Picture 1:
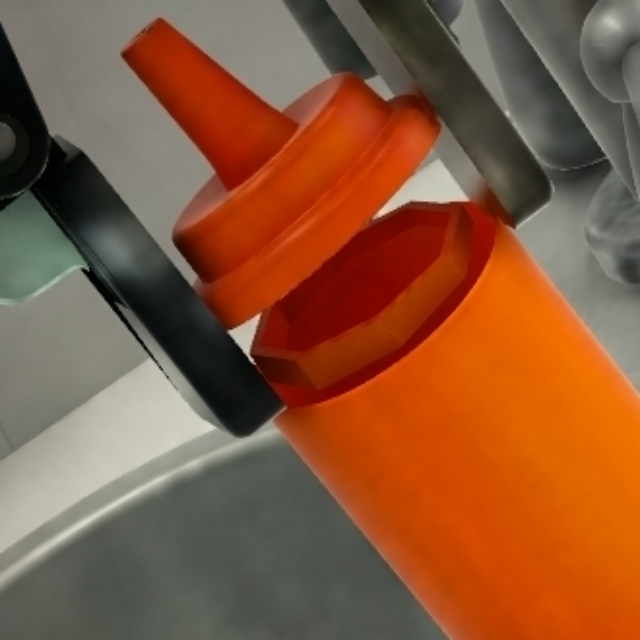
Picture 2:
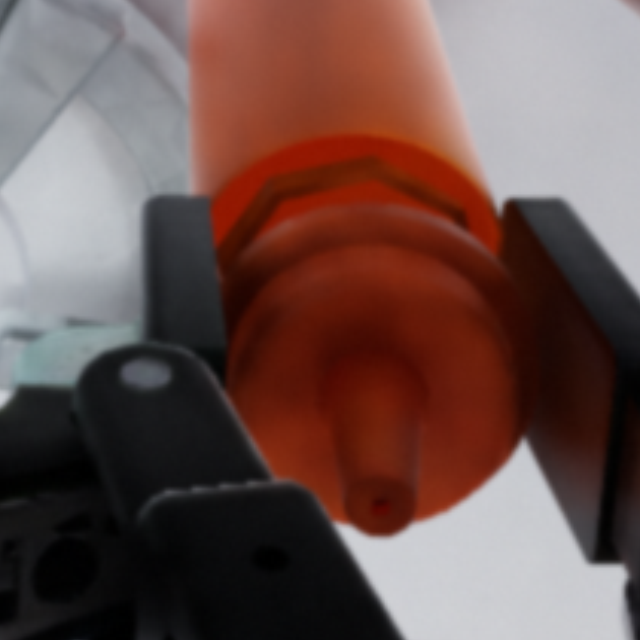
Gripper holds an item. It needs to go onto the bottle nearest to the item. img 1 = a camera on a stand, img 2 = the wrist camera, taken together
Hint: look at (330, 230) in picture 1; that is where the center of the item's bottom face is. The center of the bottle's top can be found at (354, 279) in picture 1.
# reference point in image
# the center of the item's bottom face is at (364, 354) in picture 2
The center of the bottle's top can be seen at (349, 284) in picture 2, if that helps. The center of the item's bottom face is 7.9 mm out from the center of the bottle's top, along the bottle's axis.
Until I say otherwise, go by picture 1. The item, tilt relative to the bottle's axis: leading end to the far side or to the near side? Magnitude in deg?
near side, 11 degrees
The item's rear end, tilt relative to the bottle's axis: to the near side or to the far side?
far side
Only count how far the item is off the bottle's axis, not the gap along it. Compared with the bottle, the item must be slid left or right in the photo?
Left
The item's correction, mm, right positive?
-1 mm
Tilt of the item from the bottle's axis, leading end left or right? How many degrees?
right, 6 degrees
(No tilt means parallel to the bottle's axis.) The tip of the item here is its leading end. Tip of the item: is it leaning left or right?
Right.
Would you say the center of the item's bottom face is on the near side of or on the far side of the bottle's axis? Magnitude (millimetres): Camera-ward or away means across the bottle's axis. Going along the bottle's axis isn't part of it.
near side, 4 mm
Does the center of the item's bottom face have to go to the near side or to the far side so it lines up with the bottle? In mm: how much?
far side, 4 mm
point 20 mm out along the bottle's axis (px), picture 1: (258, 143)
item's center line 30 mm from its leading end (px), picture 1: (154, 29)
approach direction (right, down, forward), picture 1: [0.53, 0.76, 0.38]
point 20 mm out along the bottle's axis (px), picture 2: (382, 398)
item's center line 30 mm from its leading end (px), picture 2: (399, 498)
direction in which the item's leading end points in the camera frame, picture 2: [0.10, -0.23, 0.97]
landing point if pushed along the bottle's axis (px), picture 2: (352, 312)
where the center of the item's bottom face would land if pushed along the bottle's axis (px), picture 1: (367, 284)
